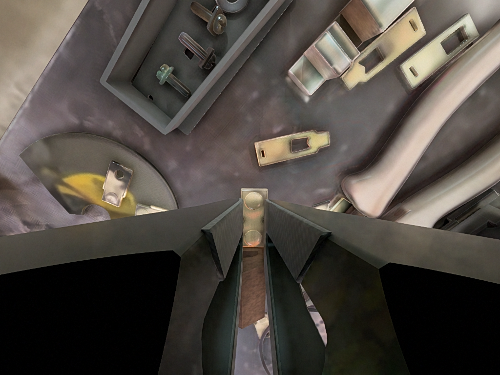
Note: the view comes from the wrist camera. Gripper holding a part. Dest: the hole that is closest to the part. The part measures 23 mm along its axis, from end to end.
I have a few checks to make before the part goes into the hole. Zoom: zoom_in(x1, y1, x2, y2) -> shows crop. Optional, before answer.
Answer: zoom_in(190, 170, 310, 290)
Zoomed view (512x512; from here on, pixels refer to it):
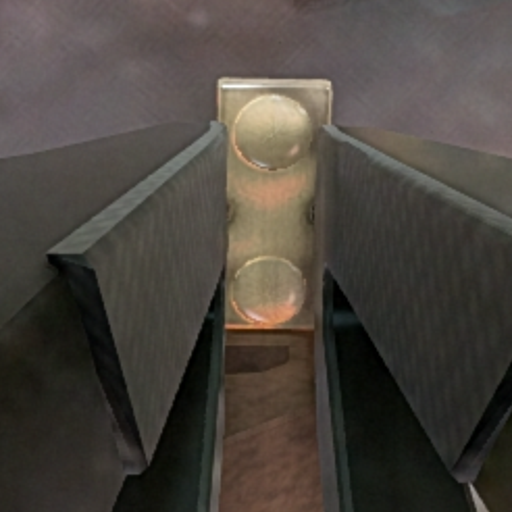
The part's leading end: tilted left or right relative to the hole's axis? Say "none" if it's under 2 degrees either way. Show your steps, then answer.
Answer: Leading end at [267, 328]
20 mm back along its center line: [273, 121]
If it were straight, that would be at [271, 127]
The difference has a component of 2.4 px right
At about 11.89 px/mm, that's 2.4 / 11.89 = 0.2 mm
Its back end leans asin(0.2 / 20) = 1° that way, so its leading end points left
Answer: none
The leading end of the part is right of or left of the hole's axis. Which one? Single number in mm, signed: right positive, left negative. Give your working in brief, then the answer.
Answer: Leading end at [267, 328], hole at [225, 359]
Gap along the axis ≈ 0.9 mm
Pushed straight in, it lands at [267, 335]
Its miss has a component of 41.9 px right
Scale that way ≈ 11.16 px/mm
Offset = 41.9 / 11.16 = 3.8 mm
Answer: 3.8
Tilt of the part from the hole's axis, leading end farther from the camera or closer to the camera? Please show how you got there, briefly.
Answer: If it were straight, the part would be seen about 54° from end-on
It's seen about 58° from end-on
Its back end leans 58 - 54 = 4° farther from the camera, so its leading end points closer to the camera
Answer: closer
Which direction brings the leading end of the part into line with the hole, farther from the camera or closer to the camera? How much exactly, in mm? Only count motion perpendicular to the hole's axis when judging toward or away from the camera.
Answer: 3.4 mm closer
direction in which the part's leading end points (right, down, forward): [-0.02, 0.95, 0.30]
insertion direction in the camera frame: [-0.01, 0.93, 0.36]
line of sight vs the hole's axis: 52 degrees
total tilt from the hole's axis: 4 degrees
